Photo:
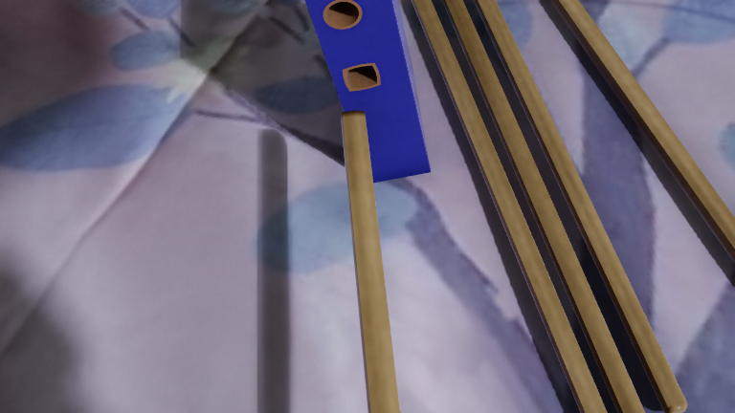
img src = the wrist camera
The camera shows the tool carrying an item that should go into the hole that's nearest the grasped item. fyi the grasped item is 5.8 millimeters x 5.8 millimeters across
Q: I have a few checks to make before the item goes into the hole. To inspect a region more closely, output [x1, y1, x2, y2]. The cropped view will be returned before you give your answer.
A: [270, 40, 440, 210]
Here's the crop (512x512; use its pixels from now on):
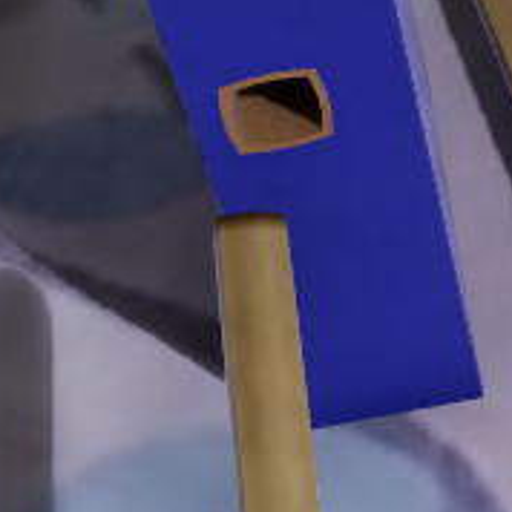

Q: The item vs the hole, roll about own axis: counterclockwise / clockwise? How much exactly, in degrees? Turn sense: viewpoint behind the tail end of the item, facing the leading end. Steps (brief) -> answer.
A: Across its leading end, its midline runs from (213, 232) to (286, 228)
Matched to the hole, that would run from (214, 237) to (285, 222)
So it's rolled about 13° clockwise
=> Clockwise, 13°

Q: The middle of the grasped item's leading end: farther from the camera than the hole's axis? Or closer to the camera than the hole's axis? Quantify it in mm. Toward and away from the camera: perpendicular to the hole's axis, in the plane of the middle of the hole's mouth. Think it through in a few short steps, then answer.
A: Leading end at (249, 230), hole at (276, 112)
Gap along the axis ≈ 8.9 mm
Pushed straight in, it lands at (240, 147)
Its miss has a component of 30.6 px farther from the camera
Scale that way ≈ 8.61 px/mm
Offset = 30.6 / 8.61 = 3.6 mm
=> Farther, 3.6 mm

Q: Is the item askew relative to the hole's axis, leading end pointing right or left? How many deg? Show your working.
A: Leading end at (249, 230)
20 mm back along its center line: (270, 430)
If it were straight, that would be at (272, 434)
The difference has a component of 1.1 px left
At about 13.5 px/mm, that's 1.1 / 13.5 = 0.1 mm
Its tail end leans asin(0.1 / 20) = 0° that way
=> 0°

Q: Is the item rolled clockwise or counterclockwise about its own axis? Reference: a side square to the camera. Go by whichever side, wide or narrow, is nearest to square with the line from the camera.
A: Clockwise

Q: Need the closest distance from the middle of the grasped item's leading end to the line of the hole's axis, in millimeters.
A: 4.8 mm
